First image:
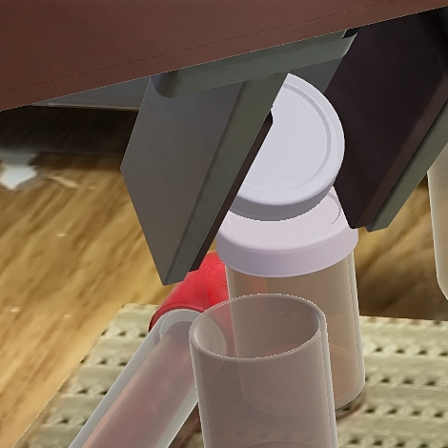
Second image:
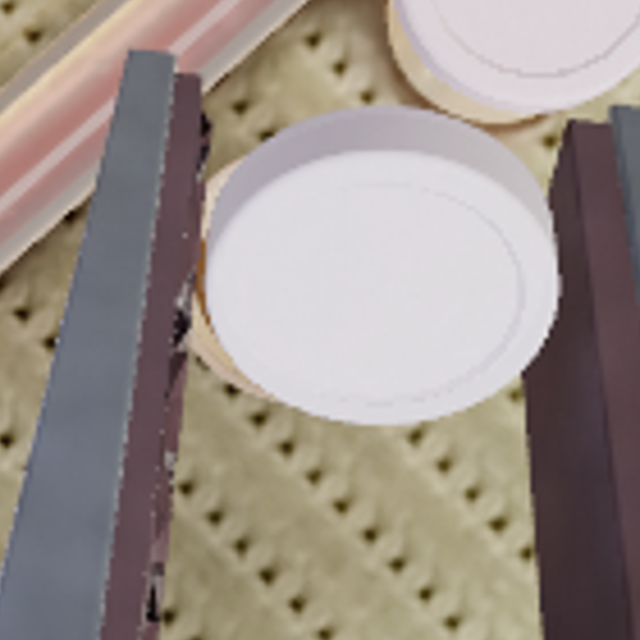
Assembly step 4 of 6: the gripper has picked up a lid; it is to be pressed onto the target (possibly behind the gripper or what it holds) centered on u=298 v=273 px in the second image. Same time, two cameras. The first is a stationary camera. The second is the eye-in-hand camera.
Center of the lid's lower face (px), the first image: (261, 152)
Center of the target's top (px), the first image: (257, 326)
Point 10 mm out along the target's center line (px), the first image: (250, 269)
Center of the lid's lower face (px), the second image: (379, 246)
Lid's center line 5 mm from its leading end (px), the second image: (380, 293)
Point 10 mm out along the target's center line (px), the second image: (301, 271)
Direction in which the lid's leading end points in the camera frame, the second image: [0.06, -0.59, 0.81]
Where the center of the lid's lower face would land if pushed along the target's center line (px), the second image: (358, 255)
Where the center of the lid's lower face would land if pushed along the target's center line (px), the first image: (280, 312)

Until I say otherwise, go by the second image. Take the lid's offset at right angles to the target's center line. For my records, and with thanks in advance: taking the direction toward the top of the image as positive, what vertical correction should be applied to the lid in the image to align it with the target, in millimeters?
-1.4 mm

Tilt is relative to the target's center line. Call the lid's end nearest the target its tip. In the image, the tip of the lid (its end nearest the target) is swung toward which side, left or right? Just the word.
right

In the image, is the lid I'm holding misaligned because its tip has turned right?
Yes

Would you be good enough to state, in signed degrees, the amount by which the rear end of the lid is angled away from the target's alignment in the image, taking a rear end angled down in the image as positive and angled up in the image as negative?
+39°

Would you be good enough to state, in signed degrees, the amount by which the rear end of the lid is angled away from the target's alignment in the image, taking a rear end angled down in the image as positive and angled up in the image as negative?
+39°
